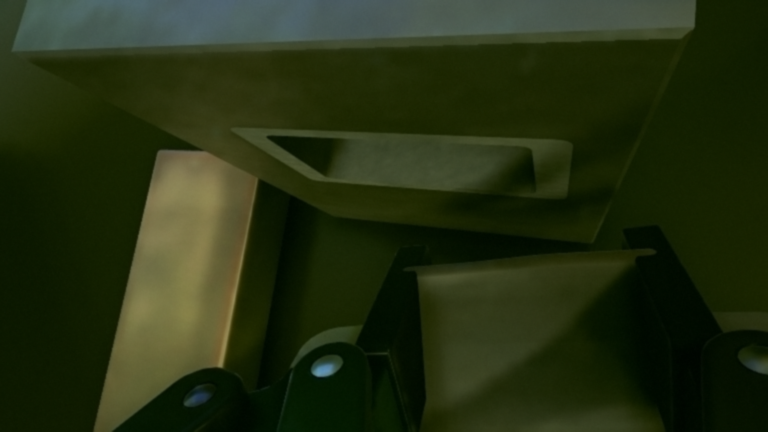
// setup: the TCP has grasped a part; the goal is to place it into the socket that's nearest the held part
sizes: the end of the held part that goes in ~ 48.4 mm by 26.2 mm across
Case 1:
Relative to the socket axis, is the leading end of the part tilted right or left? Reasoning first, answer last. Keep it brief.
Leading end at (523, 257)
30 mm back along its center line: (536, 404)
If it were straight, that would be at (507, 403)
The difference has a component of 30.1 px right
At about 5.1 px/mm, that's 30.1 / 5.1 = 5.9 mm
Its rear end leans asin(5.9 / 30) = 11° that way, so its leading end points left
So: left

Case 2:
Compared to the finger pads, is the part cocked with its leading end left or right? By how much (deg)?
right, 1°

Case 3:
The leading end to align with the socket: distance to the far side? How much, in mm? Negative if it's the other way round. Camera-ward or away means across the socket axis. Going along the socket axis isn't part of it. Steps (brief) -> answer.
Leading end at (523, 257), socket at (406, 165)
Gap along the axis ≈ 15.7 mm
Pushed straight in, it lands at (531, 187)
Its miss has a component of 6.3 px to the far side
Scale that way ≈ 1.24 px/mm
Offset = 6.3 / 1.24 = 5.1 mm
So: -5.1

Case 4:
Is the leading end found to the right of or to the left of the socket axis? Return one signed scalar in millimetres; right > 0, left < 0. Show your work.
Leading end at (523, 257), socket at (406, 165)
Gap along the axis ≈ 15.7 mm
Pushed straight in, it lands at (531, 187)
Its miss has a component of 126.8 px right
Scale that way ≈ 4.63 px/mm
Offset = 126.8 / 4.63 = 27.4 mm
So: 27.4

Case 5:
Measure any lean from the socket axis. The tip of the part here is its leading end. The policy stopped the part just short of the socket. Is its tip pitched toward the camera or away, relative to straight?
Its tip is pitched toward the camera.

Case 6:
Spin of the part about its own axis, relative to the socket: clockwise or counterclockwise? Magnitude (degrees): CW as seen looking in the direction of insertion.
0°

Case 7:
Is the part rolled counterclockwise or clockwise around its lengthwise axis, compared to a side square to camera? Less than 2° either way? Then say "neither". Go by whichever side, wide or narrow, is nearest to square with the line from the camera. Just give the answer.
counterclockwise

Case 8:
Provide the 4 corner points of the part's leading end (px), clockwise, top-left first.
(400, 262), (660, 246), (636, 254), (429, 265)

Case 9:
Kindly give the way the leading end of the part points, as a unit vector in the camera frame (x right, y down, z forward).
[-0.04, -0.99, 0.15]

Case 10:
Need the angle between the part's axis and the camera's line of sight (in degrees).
87°
